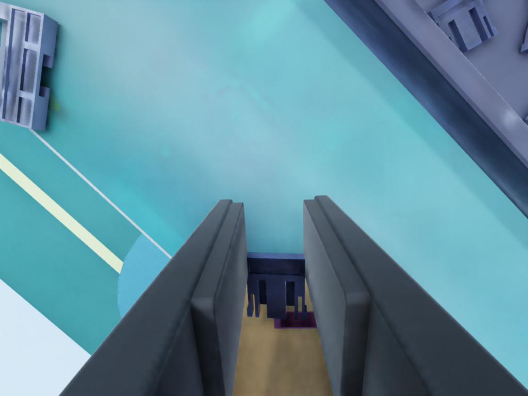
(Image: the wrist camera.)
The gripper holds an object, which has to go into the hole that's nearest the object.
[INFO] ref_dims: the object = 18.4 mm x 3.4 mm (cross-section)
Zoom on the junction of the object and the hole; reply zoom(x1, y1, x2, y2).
zoom(150, 136, 410, 396)
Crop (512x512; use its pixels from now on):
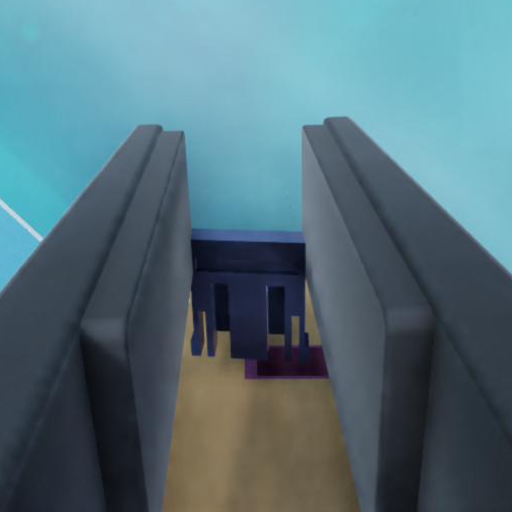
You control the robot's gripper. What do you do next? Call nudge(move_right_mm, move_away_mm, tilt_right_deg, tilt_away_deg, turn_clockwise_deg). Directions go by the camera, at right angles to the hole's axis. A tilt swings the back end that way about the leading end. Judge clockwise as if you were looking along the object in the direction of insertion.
nudge(12.0, 4.4, 0, 7, -6)
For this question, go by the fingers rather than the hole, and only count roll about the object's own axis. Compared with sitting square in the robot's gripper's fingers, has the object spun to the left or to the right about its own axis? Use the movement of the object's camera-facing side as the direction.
left
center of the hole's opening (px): (324, 360)
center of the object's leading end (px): (250, 351)
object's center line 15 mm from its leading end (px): (247, 268)
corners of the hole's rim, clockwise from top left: (256, 347), (386, 346), (399, 375), (257, 376)
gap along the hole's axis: 4 mm
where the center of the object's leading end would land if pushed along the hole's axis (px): (250, 374)
